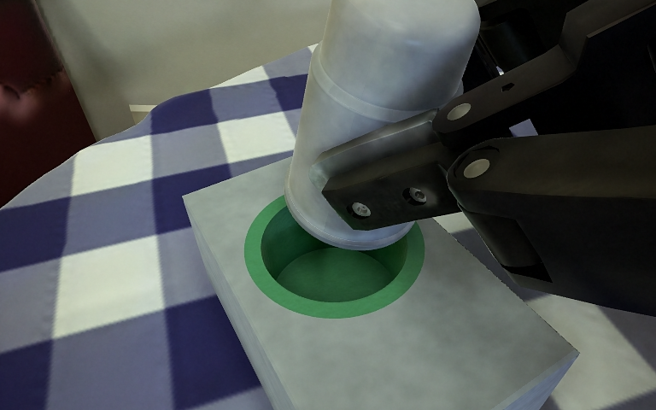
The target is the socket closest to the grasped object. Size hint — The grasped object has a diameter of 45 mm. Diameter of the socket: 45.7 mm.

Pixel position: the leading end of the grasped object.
(351, 193)
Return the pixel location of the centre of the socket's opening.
(334, 240)
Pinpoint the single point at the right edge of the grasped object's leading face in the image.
(417, 201)
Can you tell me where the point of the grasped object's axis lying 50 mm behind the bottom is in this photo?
(390, 64)
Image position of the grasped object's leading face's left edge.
(283, 185)
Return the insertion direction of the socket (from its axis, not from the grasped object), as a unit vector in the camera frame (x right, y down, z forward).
[0.02, 0.73, 0.69]
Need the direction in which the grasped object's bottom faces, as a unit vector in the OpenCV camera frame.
[-0.15, 0.62, 0.77]
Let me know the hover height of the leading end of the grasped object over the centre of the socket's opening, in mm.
5 mm
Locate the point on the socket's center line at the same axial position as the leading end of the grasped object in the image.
(333, 229)
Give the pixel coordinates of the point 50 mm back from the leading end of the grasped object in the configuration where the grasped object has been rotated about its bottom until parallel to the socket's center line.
(355, 47)
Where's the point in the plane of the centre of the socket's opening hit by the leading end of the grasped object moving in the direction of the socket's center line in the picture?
(351, 204)
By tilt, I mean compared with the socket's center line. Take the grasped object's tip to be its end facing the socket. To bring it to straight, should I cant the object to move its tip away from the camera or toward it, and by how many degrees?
Tip toward the camera, 8°
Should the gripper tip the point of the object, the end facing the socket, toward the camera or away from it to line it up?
Toward the camera
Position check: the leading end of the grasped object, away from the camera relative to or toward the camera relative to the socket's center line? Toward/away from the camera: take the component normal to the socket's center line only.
Away
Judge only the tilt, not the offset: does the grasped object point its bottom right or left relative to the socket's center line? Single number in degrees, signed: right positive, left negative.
-10
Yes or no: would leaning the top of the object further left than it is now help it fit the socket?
yes
